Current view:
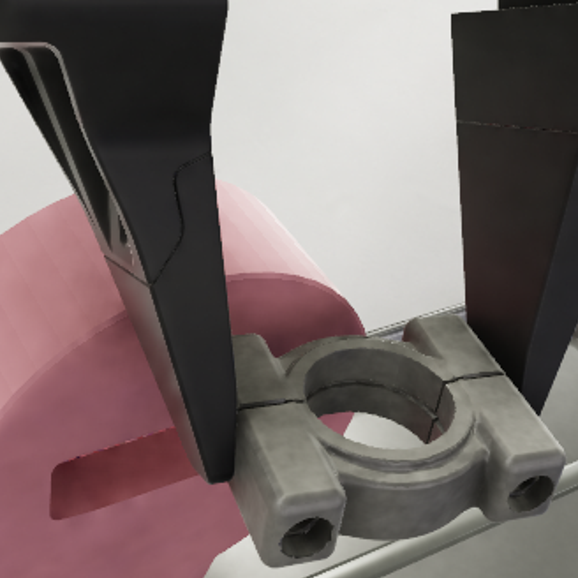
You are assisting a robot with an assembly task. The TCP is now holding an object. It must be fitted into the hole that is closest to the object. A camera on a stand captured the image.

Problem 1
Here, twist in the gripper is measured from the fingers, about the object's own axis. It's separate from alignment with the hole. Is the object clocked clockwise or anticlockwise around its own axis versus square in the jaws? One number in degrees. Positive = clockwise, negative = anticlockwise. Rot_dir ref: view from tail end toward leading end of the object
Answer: 0
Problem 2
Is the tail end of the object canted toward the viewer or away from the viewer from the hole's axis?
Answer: Toward
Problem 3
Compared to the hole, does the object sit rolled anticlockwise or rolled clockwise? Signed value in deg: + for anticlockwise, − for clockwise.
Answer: -1
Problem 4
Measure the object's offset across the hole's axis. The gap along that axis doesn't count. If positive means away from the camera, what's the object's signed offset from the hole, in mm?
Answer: -19.2 mm
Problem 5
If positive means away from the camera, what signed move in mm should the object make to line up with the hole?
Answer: +19.2 mm
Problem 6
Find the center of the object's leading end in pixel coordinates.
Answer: (325, 351)
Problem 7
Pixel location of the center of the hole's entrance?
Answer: (178, 453)
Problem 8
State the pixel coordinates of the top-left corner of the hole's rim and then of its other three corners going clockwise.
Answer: (51, 464), (300, 386), (286, 444), (49, 526)
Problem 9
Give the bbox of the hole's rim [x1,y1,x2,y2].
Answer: [49, 386, 300, 526]
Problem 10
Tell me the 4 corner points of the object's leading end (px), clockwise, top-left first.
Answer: (195, 334), (456, 306), (440, 365), (188, 397)
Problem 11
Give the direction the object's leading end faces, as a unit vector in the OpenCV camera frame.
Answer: [-0.33, -0.57, 0.75]
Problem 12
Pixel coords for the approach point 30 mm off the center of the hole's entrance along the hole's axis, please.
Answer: (255, 577)
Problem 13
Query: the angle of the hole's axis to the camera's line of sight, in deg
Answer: 57
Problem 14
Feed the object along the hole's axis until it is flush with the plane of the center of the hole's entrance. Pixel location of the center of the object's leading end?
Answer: (287, 303)
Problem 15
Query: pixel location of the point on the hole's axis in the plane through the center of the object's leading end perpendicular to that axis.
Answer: (210, 504)
